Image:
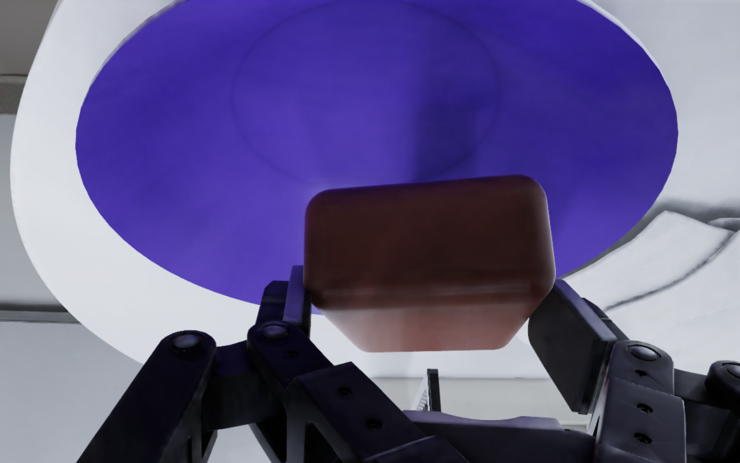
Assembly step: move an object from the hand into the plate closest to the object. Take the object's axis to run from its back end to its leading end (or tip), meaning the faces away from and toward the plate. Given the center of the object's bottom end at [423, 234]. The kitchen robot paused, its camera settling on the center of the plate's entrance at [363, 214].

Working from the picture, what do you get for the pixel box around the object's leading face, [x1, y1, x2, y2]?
[313, 167, 532, 274]

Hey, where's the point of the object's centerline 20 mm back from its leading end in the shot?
[426, 290]

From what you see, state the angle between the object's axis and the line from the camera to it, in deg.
70

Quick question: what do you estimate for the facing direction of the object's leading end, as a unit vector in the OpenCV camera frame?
[0.00, -0.95, 0.30]

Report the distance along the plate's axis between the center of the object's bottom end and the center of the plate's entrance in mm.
12.2 mm

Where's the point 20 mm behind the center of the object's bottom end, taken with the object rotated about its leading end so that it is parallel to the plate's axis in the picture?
[427, 286]

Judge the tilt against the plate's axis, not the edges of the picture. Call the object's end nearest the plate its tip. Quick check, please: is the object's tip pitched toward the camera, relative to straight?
Yes

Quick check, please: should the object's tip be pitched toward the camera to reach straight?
No

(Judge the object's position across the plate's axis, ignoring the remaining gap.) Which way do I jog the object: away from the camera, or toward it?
away

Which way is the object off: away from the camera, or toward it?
toward
